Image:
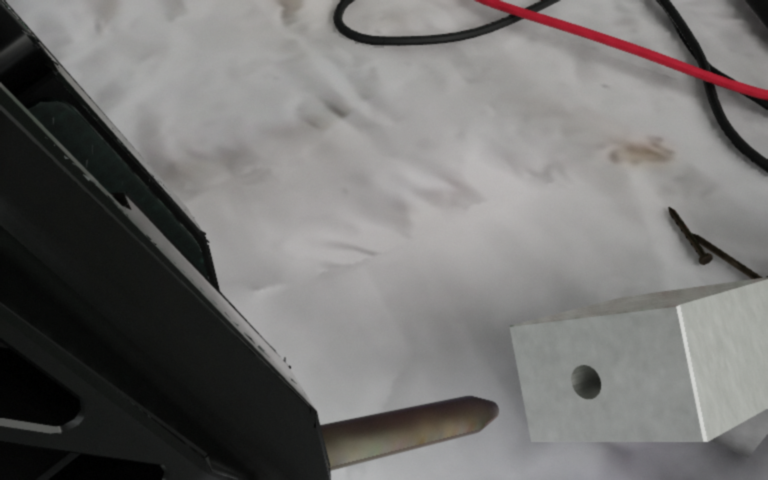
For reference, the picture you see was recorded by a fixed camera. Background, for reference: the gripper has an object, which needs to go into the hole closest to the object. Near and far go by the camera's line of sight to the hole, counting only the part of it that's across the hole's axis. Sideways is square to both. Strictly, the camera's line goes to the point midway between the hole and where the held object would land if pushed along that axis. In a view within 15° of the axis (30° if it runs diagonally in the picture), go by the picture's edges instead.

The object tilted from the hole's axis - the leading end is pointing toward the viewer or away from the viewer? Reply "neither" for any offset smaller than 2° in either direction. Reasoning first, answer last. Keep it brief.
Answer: If it were straight, the object would be seen about 41° from end-on
It's seen about 37° from end-on
Its tail end leans 41 - 37 = 4° toward the viewer, so its leading end points away from the viewer
Answer: Away
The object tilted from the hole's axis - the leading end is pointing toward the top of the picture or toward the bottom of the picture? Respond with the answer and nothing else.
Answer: Down
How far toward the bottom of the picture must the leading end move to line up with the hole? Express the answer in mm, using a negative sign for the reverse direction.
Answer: 1.0
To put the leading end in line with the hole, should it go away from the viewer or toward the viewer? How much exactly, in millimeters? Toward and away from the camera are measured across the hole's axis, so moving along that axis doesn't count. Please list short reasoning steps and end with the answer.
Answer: Leading end at (491, 410), hole at (586, 382)
Gap along the axis ≈ 32.7 mm
Pushed straight in, it lands at (598, 371)
Its miss has a component of 16.0 px toward the viewer
Scale that way ≈ 4.38 px/mm
Offset = 16.0 / 4.38 = 3.7 mm
Answer: Away, 3.7 mm
